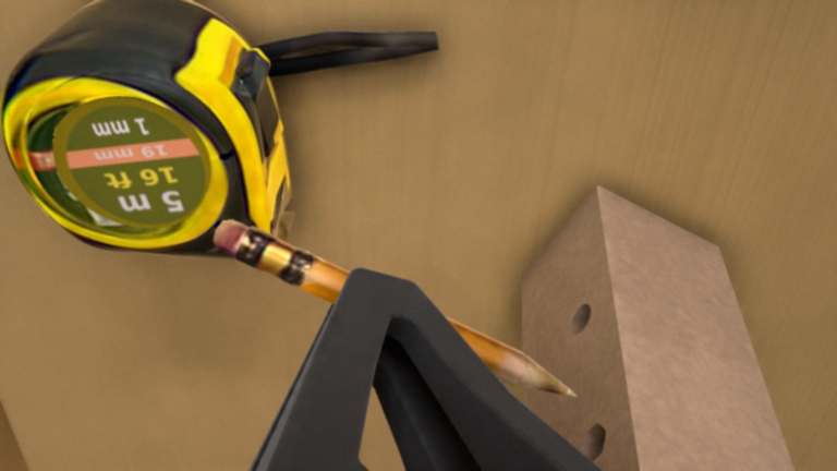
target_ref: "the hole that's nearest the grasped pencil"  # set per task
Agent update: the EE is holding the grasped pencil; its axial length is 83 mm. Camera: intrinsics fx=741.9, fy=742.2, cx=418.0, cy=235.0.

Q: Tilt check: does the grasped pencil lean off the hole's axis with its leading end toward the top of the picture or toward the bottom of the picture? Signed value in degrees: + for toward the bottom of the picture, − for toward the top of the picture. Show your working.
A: Leading end at (577, 396)
50 mm back along its center line: (370, 298)
If it were straight, that would be at (368, 305)
The difference has a component of 7.1 px toward the top of the picture
At about 4.98 px/mm, that's 7.1 / 4.98 = 1.4 mm
Its rear end leans asin(1.4 / 50) = 2° that way, so its leading end points toward the bottom of the picture
Final answer: 2
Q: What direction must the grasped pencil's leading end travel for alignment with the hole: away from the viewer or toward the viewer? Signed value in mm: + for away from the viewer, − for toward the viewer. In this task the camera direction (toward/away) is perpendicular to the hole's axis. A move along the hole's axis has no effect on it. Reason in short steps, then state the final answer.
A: Leading end at (577, 396), hole at (593, 443)
Gap along the axis ≈ 9.8 mm
Pushed straight in, it lands at (615, 413)
Its miss has a component of 10.5 px toward the viewer
Scale that way ≈ 2.45 px/mm
Offset = 10.5 / 2.45 = 4.3 mm
Final answer: 4.3
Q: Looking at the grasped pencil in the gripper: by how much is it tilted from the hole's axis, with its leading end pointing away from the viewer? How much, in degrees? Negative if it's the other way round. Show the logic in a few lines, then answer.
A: If it were straight, the grasped pencil would be seen about 62° from end-on
It's seen about 64° from end-on
Its rear end leans 64 - 62 = 2° away from the viewer, so its leading end points toward the viewer
Final answer: -2
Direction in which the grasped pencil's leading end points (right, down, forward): [0.88, 0.44, 0.18]
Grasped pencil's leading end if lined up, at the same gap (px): (555, 427)
